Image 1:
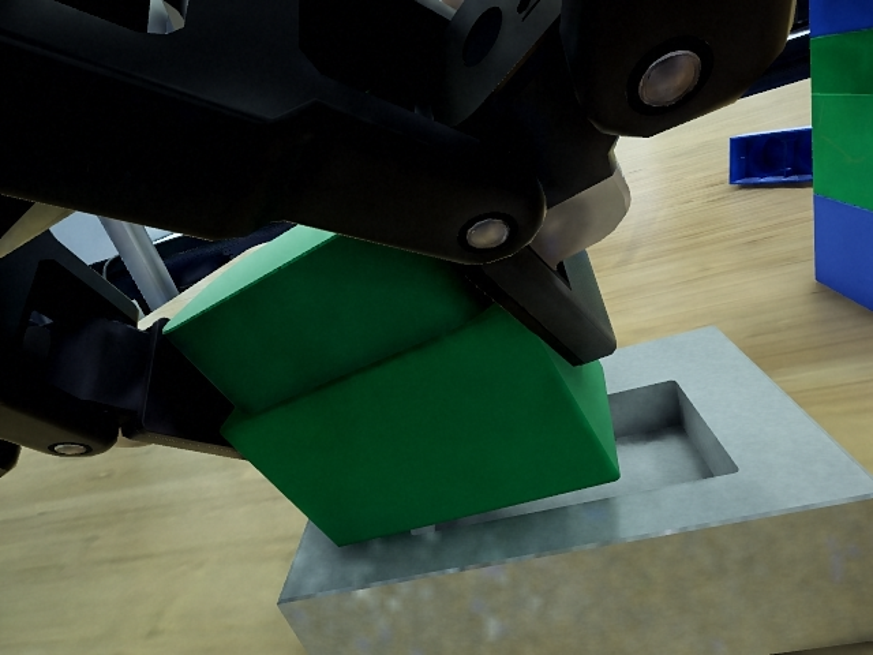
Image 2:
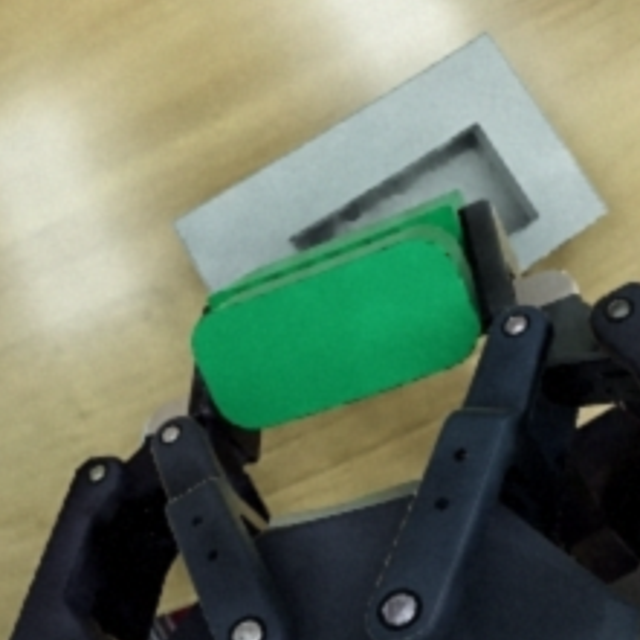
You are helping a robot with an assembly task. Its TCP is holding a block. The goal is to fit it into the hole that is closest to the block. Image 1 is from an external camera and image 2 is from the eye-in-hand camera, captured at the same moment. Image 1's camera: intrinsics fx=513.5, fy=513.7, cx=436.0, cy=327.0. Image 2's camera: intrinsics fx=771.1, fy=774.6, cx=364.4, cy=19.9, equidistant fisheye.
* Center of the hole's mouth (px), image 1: [553, 451]
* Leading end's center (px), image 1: [469, 457]
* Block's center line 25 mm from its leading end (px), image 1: [406, 375]
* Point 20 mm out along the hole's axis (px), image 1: [533, 378]
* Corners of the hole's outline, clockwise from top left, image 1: [423, 436], [674, 379], [741, 471], [410, 536]
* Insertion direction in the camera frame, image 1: [0.30, 0.87, 0.38]
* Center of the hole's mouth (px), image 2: [414, 230]
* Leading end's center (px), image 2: [375, 282]
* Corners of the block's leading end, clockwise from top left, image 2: [253, 269], [458, 187], [502, 291], [295, 367]
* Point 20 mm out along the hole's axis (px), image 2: [417, 226]
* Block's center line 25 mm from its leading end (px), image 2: [358, 303]
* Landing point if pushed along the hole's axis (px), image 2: [375, 282]
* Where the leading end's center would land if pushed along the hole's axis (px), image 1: [480, 487]
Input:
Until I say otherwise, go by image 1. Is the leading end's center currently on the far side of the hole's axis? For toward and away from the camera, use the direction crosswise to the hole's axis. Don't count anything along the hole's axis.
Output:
No
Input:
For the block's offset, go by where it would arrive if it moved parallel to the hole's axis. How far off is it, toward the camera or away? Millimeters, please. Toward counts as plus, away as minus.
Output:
+4.7 mm
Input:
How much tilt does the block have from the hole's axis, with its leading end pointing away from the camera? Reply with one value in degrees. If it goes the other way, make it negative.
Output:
3.5
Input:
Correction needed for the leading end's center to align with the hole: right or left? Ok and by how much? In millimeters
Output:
18.2 mm right
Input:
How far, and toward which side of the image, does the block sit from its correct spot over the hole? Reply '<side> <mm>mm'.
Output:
left 18.2mm
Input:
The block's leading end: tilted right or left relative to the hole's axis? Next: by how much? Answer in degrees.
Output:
14.1 degrees right
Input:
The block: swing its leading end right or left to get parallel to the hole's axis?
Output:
Left
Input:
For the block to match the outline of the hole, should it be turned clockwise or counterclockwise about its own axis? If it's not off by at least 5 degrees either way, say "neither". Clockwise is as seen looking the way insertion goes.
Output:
Counterclockwise
